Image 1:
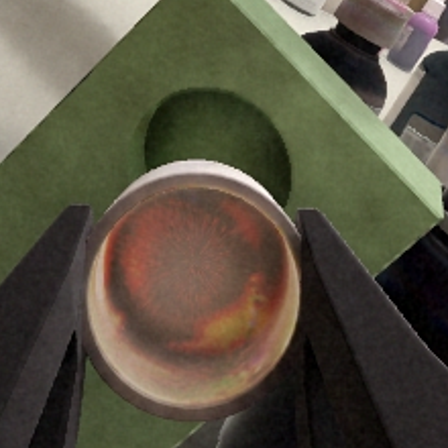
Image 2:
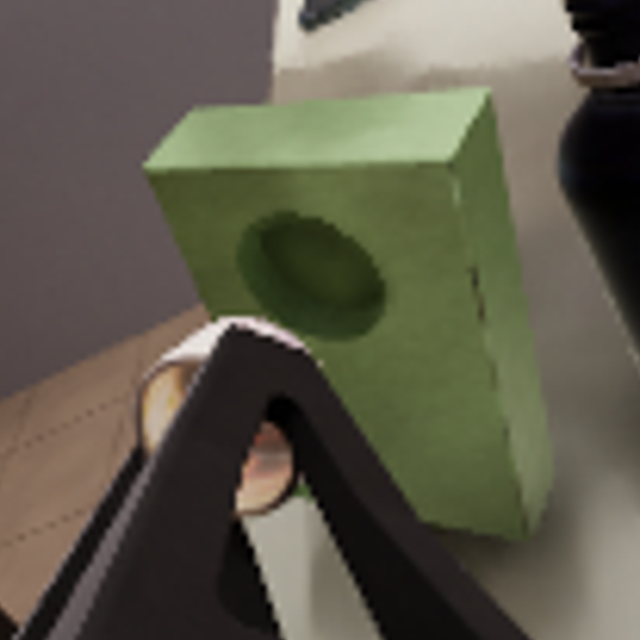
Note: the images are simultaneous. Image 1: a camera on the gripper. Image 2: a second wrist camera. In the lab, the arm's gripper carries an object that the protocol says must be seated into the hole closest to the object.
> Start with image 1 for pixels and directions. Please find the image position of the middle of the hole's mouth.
(207, 171)
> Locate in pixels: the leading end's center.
(194, 258)
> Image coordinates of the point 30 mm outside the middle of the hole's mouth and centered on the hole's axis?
(154, 231)
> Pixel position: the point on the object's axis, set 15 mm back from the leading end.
(194, 293)
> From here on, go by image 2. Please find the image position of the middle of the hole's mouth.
(309, 280)
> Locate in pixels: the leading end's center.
(257, 391)
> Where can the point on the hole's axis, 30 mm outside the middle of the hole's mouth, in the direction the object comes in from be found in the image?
(239, 389)
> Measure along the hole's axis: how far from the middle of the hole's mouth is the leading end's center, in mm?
33.0 mm
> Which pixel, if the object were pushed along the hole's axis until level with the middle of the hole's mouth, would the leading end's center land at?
(334, 267)
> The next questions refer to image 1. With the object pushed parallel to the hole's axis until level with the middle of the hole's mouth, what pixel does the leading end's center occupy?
(244, 185)
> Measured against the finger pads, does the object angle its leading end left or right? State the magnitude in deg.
0 deg
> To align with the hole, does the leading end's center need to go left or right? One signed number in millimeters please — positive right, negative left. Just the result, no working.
-6.9
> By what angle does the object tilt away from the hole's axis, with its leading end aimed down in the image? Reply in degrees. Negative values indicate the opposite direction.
7
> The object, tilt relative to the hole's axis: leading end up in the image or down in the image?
Down
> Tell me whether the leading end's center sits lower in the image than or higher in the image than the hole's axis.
Lower
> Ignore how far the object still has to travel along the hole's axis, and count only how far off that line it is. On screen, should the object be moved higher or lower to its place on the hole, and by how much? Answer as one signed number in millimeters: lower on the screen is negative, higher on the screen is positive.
+2.1 mm
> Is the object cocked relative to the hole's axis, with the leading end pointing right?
No
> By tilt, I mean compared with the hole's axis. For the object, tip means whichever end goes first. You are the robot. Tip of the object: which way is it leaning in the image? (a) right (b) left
b
